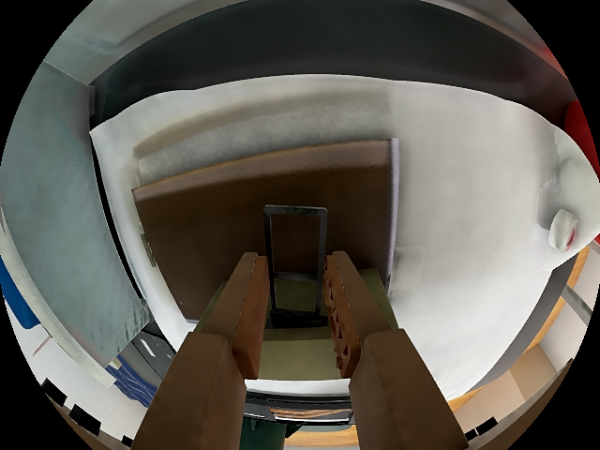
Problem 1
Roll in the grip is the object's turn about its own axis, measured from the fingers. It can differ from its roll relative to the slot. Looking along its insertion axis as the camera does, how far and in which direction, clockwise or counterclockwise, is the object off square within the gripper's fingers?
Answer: It's 9.8° clockwise off square in the fingers.
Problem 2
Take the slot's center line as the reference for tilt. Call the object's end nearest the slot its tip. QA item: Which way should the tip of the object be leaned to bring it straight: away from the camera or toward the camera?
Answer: The tip should be leaned 3.5° toward the camera.
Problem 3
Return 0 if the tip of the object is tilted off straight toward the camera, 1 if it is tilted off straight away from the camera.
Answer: 1
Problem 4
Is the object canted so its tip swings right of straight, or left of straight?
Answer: Left
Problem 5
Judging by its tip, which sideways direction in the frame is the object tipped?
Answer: Left
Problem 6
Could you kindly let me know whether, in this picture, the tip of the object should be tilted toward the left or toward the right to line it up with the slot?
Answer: The tip should be tilted toward the right.
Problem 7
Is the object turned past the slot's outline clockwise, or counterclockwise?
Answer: clockwise
